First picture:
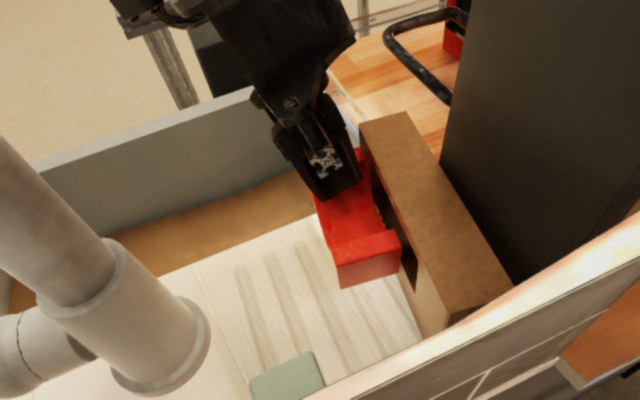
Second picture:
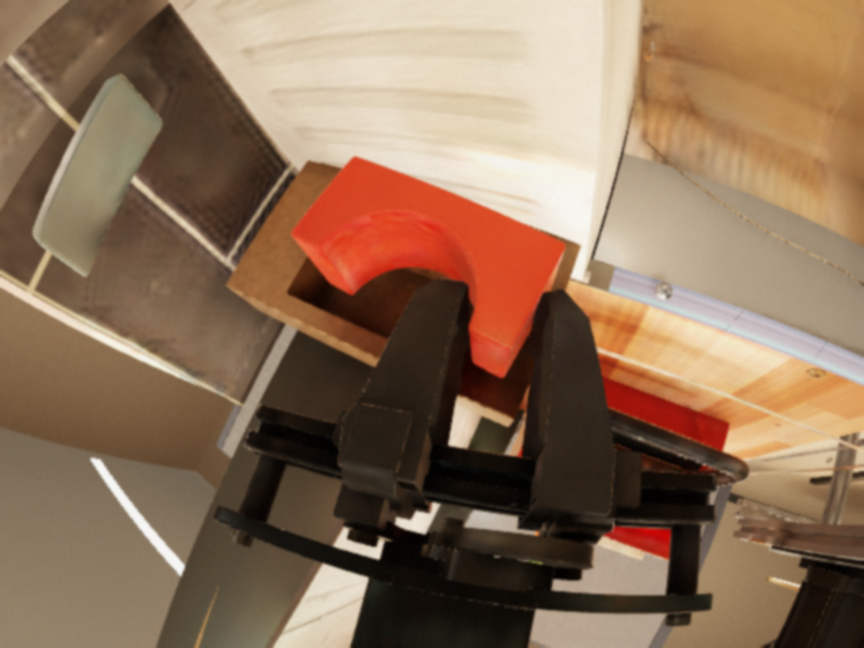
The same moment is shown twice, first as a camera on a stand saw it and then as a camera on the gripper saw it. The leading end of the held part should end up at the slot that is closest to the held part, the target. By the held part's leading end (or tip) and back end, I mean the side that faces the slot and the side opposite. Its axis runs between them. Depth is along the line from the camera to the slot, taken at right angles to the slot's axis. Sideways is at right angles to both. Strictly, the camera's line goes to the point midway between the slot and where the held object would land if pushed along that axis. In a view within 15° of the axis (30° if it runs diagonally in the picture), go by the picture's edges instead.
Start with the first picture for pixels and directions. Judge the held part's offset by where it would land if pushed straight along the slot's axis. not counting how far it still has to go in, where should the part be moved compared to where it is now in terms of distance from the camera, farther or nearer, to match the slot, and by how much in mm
nearer, 12 mm
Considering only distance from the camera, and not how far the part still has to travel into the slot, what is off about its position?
It is too far from the camera
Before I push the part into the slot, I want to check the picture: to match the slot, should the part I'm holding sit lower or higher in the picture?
lower
